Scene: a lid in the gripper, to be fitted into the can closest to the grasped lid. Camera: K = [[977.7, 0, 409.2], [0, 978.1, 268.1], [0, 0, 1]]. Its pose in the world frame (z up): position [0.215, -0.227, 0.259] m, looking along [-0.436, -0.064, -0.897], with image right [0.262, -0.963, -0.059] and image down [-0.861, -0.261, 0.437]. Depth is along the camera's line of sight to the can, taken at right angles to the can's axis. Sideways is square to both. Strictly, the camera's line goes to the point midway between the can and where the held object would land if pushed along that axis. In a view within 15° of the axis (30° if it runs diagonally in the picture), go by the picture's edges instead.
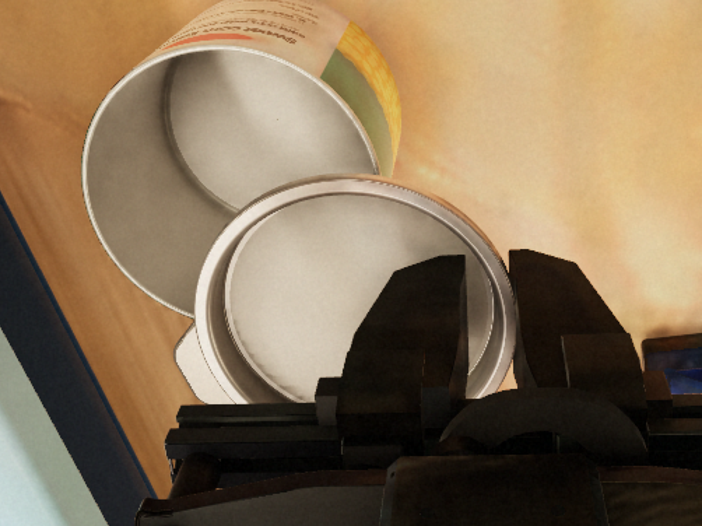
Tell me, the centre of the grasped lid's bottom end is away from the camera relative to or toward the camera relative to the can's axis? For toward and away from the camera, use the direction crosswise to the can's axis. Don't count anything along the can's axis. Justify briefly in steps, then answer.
Leading end at [359, 304], can at [231, 196]
Gap along the axis ≈ 5.9 mm
Pushed straight in, it lands at [362, 291]
Its miss has a component of 42.0 px away from the camera
Scale that way ≈ 4.47 px/mm
Offset = 42.0 / 4.47 = 9.4 mm
Final answer: away
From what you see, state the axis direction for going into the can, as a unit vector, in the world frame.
[0.00, 0.00, -1.00]
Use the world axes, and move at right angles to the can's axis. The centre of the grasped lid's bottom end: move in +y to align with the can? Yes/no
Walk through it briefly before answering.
Move right ≈ -31.1 mm, along [-0.12, -0.99, 0.00]
Move away from the camera ≈ -9.4 mm, along [-0.99, 0.12, 0.00]
y: -31.1 × -0.99 + -9.4 × 0.12 = 29.7 mm
Final answer: yes
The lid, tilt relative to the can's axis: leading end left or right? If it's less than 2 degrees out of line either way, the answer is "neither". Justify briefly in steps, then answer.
Leading end at [359, 304]
10 mm back along its center line: [353, 331]
If it were straight, that would be at [353, 329]
The difference has a component of 0.8 px right
At about 5.25 px/mm, that's 0.8 / 5.25 = 0.2 mm
Its tail end leans asin(0.2 / 10) = 1° that way, so its leading end points left
Final answer: neither
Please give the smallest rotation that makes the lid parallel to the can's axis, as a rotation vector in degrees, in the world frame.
[-1, 2, 0]
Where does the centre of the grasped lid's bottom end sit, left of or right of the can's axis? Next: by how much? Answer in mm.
right, 31.1 mm
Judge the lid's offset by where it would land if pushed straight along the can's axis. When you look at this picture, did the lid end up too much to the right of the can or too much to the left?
right
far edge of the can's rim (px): [191, 314]
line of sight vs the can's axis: 26 degrees
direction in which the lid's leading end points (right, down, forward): [0.05, -0.47, 0.88]
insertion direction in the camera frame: [0.06, -0.44, 0.90]
